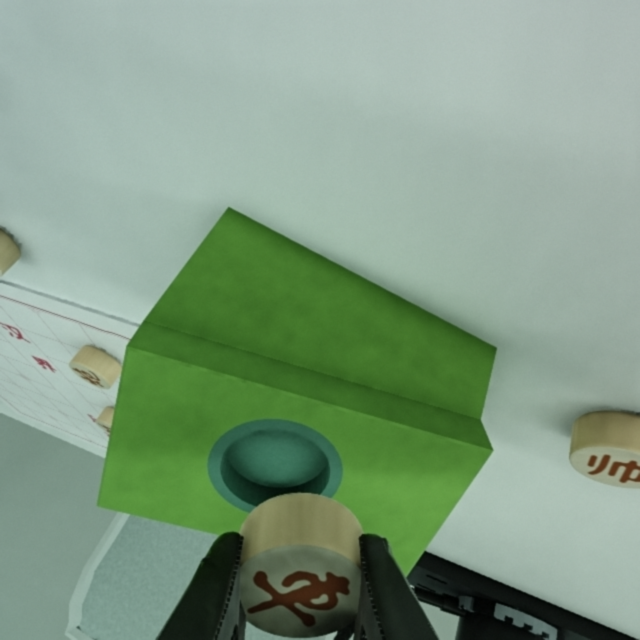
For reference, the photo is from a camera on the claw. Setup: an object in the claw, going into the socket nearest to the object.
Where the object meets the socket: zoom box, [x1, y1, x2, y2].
[160, 260, 540, 640]
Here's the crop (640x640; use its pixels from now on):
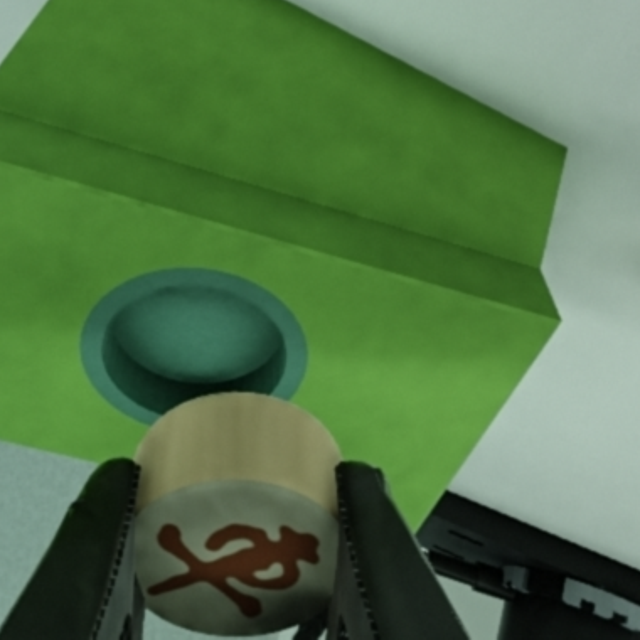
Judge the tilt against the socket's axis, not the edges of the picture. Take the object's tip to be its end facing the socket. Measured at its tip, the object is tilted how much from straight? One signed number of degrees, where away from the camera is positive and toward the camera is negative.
+4°
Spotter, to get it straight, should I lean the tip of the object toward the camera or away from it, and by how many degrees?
Toward the camera, 4°
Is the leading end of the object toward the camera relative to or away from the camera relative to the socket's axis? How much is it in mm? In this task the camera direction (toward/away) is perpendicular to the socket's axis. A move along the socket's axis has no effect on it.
8 mm toward
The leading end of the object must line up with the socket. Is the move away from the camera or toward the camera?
Away
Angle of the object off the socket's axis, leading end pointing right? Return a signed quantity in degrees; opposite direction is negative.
0
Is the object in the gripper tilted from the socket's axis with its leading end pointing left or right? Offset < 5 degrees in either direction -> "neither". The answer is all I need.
neither
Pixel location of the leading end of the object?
(238, 467)
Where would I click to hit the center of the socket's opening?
(194, 356)
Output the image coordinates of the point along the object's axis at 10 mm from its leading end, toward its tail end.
(236, 543)
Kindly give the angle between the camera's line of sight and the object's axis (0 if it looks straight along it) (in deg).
48
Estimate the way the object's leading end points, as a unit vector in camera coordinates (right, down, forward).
[0.00, -0.42, 0.91]
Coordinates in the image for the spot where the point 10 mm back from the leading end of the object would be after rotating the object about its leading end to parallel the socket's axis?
(234, 547)
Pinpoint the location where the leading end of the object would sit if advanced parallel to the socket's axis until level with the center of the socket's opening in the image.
(246, 322)
